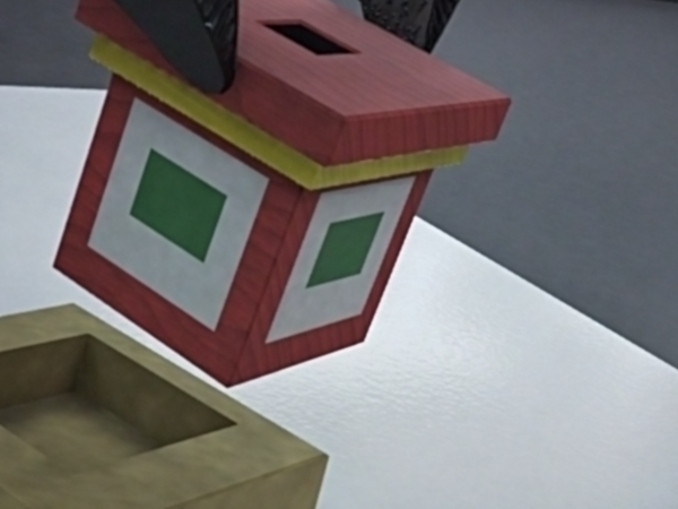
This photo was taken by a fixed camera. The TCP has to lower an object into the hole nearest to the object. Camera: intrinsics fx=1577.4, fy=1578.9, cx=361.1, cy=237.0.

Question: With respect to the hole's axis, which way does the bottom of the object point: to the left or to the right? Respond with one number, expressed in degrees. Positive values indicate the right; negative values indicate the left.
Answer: -6

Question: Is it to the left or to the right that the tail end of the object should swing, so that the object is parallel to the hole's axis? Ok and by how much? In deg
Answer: Left, 6 degrees

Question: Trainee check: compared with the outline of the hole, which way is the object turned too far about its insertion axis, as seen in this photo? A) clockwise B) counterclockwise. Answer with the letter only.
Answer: B

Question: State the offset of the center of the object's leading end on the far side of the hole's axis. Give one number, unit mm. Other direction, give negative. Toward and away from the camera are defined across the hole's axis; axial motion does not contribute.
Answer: -14.7

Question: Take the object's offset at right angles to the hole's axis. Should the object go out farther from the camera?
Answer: Yes

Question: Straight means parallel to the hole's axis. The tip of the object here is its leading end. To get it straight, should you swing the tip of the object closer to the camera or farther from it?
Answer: closer

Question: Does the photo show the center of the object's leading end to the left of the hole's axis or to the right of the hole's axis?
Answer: Right

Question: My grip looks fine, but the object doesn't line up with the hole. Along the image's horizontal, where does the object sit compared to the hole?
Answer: To the right of it.

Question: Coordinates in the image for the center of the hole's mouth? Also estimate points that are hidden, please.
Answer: (81, 396)

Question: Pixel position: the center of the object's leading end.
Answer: (212, 306)

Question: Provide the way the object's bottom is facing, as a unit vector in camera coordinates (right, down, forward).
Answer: [-0.34, 0.87, 0.35]

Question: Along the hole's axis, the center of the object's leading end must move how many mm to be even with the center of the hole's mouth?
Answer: 36.2 mm

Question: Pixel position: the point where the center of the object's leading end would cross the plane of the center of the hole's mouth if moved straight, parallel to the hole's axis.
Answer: (179, 444)

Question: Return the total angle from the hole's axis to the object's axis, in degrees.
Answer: 7 degrees
